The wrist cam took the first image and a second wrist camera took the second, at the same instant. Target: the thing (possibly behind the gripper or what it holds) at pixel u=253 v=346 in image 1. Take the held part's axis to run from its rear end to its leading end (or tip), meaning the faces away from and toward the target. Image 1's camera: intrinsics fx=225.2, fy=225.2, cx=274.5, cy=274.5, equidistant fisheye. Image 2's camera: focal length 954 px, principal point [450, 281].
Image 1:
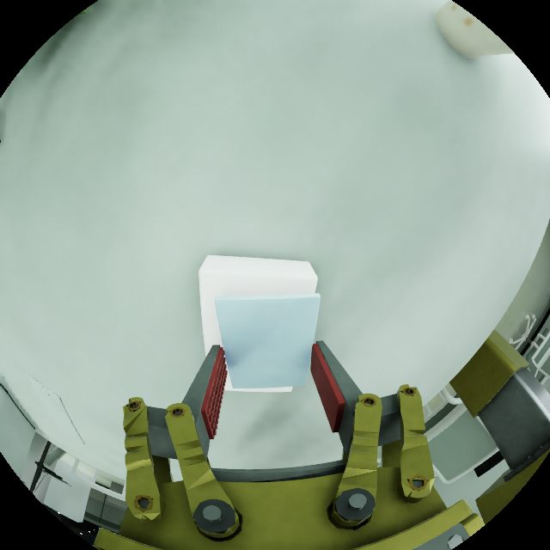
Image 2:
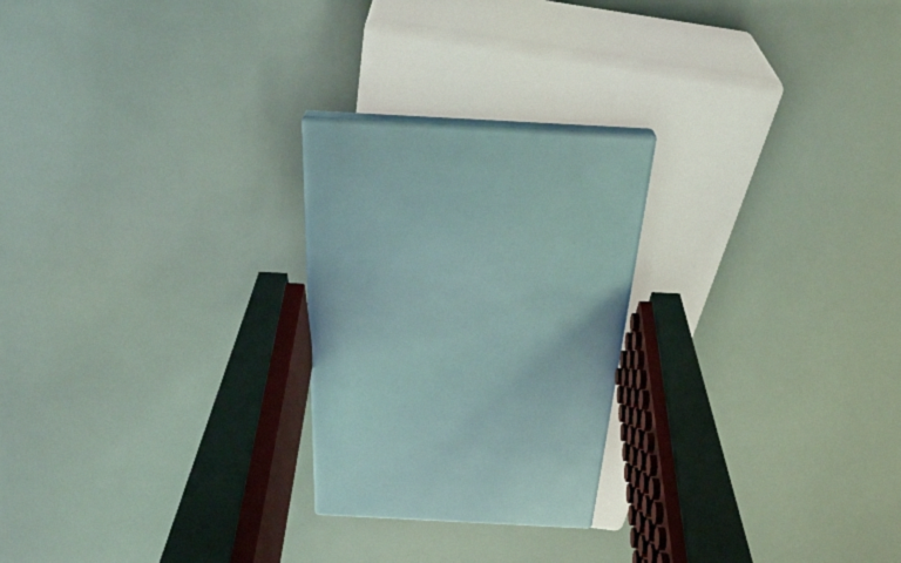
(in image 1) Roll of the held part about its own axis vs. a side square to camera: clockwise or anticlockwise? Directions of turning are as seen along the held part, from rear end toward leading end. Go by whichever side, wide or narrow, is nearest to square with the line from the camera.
clockwise

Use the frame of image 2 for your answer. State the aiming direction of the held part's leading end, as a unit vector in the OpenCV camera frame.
[0.02, -0.51, 0.86]

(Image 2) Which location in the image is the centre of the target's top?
[516, 324]

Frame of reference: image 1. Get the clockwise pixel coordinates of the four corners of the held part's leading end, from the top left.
[215, 295], [319, 292], [304, 382], [232, 385]

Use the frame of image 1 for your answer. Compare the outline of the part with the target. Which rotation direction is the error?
Counterclockwise

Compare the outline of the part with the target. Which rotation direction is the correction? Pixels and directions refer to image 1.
Clockwise

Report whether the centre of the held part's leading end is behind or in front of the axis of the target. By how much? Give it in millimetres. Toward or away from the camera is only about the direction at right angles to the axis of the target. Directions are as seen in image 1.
1.2 mm in front

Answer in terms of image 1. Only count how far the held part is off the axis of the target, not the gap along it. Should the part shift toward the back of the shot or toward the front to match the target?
Toward the back

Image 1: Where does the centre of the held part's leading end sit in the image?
[268, 348]

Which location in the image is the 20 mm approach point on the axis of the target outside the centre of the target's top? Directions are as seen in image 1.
[253, 369]

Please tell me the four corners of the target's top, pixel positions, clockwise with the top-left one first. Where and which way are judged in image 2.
[363, 20], [790, 85], [622, 535], [318, 497]

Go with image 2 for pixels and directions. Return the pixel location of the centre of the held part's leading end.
[464, 338]

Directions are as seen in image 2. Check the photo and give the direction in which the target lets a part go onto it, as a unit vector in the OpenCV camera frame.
[0.03, -0.57, 0.82]

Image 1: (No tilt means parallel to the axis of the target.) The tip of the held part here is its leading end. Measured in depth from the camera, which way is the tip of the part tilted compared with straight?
Toward the camera

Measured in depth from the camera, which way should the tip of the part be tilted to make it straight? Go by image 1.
Away from the camera

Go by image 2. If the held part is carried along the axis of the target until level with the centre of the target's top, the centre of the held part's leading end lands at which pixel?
[465, 326]

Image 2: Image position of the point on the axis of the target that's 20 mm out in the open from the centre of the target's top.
[519, 396]

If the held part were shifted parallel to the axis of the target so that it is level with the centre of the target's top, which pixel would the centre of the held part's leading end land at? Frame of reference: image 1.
[268, 345]

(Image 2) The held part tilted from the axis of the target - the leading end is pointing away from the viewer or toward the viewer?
away

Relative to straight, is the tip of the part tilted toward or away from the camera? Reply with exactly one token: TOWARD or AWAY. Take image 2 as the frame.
AWAY
